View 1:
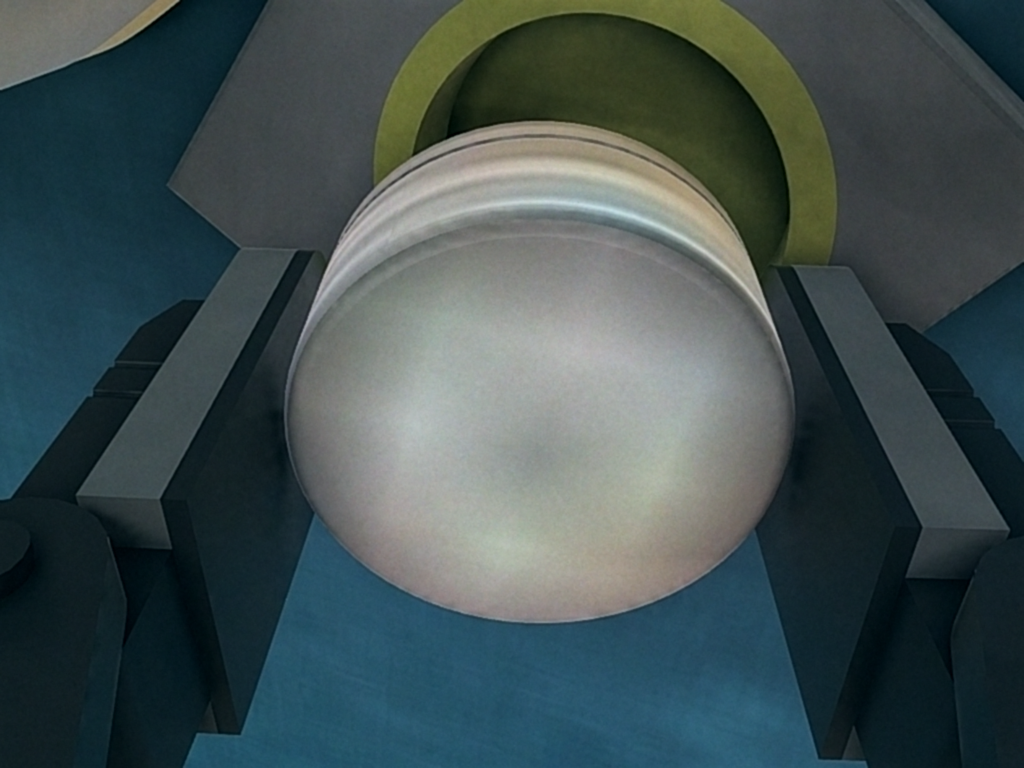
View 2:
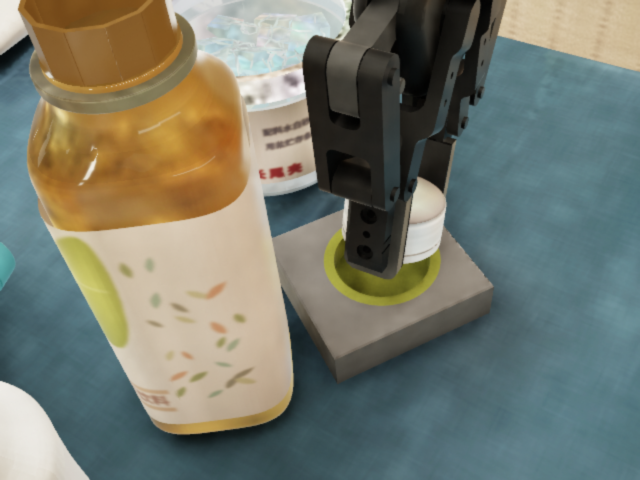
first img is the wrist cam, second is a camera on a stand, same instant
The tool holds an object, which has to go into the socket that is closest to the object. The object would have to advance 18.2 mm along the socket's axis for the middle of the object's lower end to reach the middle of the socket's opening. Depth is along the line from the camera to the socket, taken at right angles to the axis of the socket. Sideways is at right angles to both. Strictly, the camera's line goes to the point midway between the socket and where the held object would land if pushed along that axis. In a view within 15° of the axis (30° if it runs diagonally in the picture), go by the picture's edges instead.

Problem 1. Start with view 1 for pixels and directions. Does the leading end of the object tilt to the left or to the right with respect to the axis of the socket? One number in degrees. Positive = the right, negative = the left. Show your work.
Leading end at (538, 332)
10 mm back along its center line: (538, 391)
If it were straight, that would be at (506, 386)
The difference has a component of 28.8 px to the right
At about 11.59 px/mm, that's 28.8 / 11.59 = 2.5 mm
Its tail end leans asin(2.5 / 10) = 14° that way, so its leading end points to the left
=> -14
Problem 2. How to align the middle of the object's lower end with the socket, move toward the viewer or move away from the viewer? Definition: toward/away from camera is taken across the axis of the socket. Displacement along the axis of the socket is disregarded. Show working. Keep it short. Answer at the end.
View 1: leading end at (538, 332), socket at (589, 216)
View 2: leading end at (390, 234), socket at (381, 258)
Let g be the gap along the axis, d the offset away from view 1's camera, and s the offset to the right in view 1
s ≈ 1.6 mm
In view 1 it looks 11.6 mm out along the axis: 0.43 g + 0.9 d - 0.02 s = 11.6
In view 2 it looks 9.9 mm out along the axis: 0.63 g - 0.59 d + 0.5 s = 9.9
Solving: g = 18.3 mm, d = 4.2 mm
=> Toward
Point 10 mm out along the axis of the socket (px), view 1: (565, 254)
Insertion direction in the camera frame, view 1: [0.30, -0.52, 0.80]
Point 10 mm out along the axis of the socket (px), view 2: (381, 243)
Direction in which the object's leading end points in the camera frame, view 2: [-0.06, 0.81, 0.58]
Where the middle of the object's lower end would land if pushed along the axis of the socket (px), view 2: (391, 261)
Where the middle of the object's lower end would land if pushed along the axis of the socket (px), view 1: (584, 253)
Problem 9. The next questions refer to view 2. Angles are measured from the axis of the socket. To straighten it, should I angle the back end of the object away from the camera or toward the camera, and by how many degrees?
Toward the camera, 14 degrees
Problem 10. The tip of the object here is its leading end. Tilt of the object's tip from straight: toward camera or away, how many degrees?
Toward, 14°
